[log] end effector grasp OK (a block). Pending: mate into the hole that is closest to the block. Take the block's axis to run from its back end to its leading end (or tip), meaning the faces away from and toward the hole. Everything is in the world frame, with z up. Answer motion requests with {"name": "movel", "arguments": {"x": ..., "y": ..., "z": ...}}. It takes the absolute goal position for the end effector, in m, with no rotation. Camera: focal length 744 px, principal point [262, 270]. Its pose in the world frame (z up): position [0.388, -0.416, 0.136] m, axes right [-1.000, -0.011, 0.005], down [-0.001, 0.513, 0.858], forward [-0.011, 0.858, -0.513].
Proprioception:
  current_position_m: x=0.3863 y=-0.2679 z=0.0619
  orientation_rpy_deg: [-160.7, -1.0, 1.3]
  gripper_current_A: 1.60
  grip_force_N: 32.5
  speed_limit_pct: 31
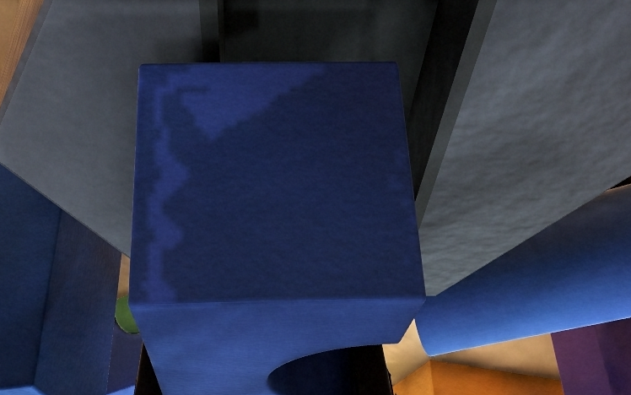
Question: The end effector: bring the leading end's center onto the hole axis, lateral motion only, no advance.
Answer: {"name": "movel", "arguments": {"x": 0.3739, "y": -0.2706, "z": 0.0619}}

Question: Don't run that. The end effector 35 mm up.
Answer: {"name": "movel", "arguments": {"x": 0.3863, "y": -0.2679, "z": 0.0969}}
